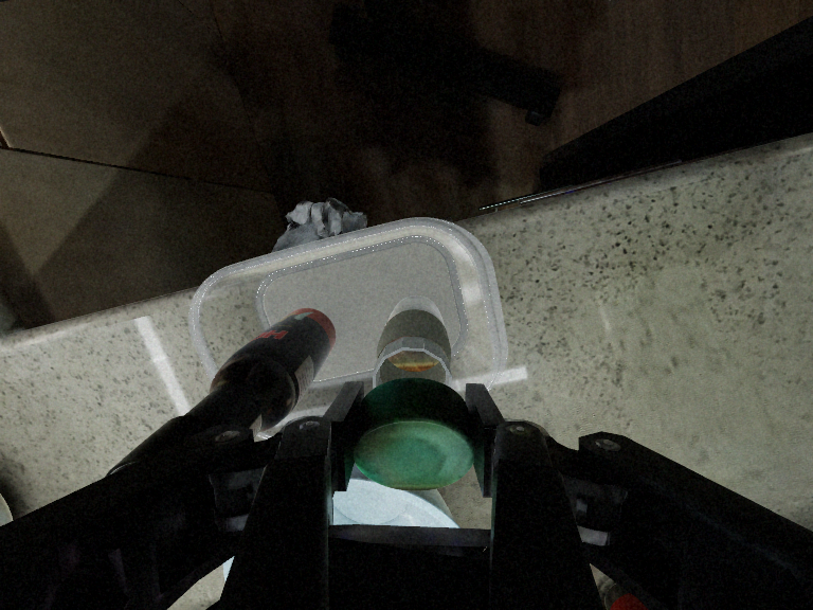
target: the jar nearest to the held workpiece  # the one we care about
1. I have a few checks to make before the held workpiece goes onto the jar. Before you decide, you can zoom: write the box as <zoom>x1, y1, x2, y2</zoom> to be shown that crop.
<zoom>290, 290, 490, 490</zoom>
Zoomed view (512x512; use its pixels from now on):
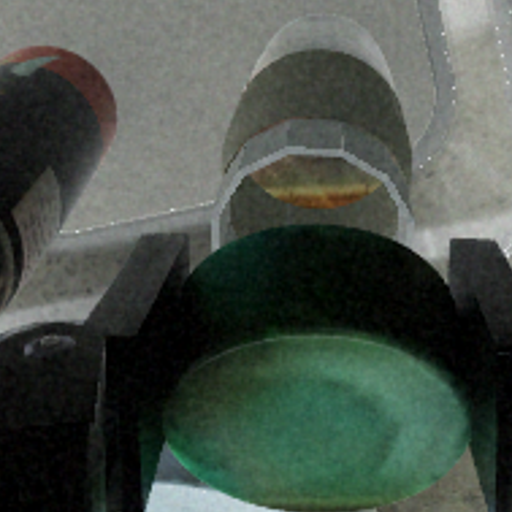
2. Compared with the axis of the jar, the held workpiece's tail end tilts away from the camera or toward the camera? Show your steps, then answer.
If it were straight, the held workpiece would be seen about 35° from end-on
It's seen about 51° from end-on
Its tail end leans 51 - 35 = 16° away from the camera, so its leading end points toward the camera
Final answer: Away
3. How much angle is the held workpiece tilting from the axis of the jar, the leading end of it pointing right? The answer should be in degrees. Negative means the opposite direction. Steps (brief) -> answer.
Leading end at (314, 322)
10 mm back along its center line: (314, 382)
If it were straight, that would be at (313, 366)
The difference has a component of 1.8 px right
At about 7.36 px/mm, that's 1.8 / 7.36 = 0.2 mm
Its tail end leans asin(0.2 / 10) = 1° that way, so its leading end points left
Final answer: -1
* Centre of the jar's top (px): (311, 241)
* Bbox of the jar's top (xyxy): [210, 147, 413, 329]
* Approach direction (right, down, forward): [0.04, -0.26, 0.96]
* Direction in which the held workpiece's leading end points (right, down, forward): [0.03, -0.52, 0.85]
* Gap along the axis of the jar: 25.4 mm
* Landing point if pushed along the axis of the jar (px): (318, 236)
